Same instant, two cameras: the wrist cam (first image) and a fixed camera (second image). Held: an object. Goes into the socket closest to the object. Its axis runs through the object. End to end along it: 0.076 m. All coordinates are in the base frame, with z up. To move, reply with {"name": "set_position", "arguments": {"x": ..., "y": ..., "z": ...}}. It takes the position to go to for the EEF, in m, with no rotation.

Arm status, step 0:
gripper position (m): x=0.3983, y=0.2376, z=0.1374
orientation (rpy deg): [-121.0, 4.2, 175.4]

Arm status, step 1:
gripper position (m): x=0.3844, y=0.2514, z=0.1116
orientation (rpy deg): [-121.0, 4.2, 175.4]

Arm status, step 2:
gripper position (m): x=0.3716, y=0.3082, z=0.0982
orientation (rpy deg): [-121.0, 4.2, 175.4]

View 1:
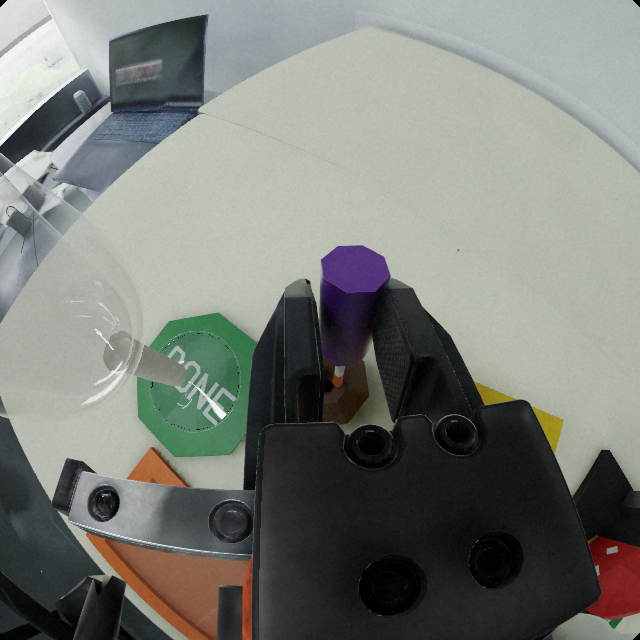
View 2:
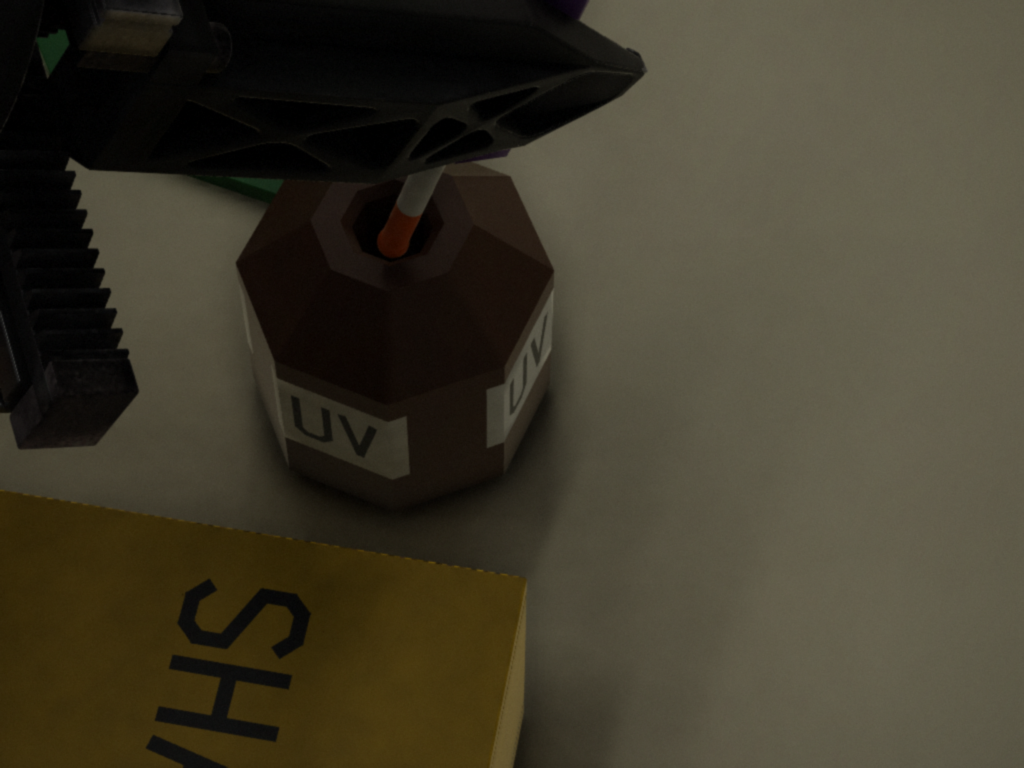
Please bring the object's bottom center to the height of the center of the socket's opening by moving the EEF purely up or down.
{"name": "set_position", "arguments": {"x": 0.3716, "y": 0.3082, "z": 0.0957}}
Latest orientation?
[-121.0, 4.2, 175.4]
